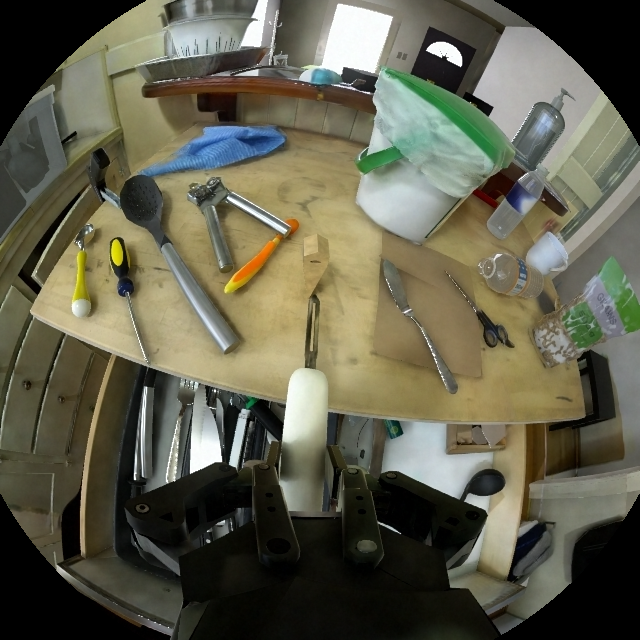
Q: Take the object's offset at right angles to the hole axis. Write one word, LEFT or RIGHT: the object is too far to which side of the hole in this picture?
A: LEFT
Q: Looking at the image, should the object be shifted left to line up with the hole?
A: No
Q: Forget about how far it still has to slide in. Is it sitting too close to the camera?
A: No
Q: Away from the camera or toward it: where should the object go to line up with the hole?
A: Toward it
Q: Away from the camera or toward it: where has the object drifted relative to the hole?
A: Away from it
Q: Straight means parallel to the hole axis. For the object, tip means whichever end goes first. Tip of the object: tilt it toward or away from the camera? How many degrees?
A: Toward, 5°
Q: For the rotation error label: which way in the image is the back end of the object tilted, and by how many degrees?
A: Left, 6°
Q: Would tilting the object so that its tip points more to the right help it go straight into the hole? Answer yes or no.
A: no
